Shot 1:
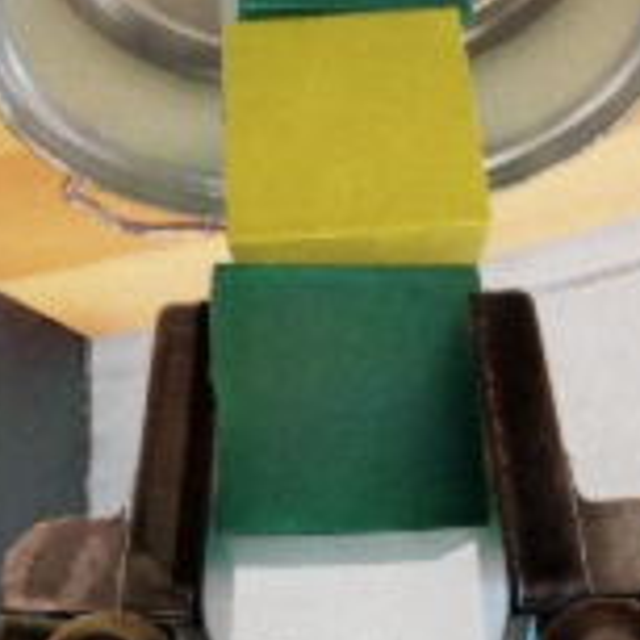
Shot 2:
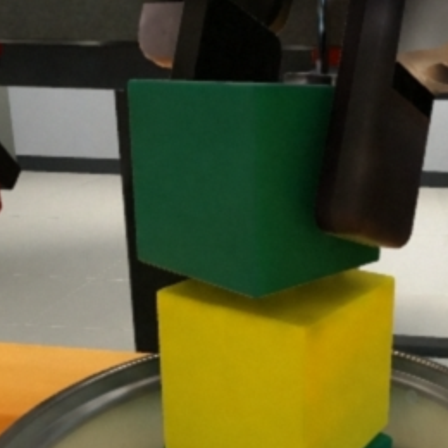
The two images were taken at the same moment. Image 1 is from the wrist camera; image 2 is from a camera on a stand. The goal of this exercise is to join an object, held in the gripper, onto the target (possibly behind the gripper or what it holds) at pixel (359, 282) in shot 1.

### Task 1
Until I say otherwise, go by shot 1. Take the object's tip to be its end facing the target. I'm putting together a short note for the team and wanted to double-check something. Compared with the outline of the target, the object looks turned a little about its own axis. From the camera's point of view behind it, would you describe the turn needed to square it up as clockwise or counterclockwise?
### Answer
Counterclockwise
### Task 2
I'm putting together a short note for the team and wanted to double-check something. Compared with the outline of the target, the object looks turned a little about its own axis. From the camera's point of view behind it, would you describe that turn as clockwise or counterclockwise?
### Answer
Clockwise
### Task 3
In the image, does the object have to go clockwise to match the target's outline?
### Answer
No.
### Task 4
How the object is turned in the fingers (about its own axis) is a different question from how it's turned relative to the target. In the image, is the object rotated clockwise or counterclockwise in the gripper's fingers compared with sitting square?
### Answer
clockwise
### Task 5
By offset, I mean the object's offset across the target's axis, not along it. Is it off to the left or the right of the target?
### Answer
left
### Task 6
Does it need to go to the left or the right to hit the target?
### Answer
right
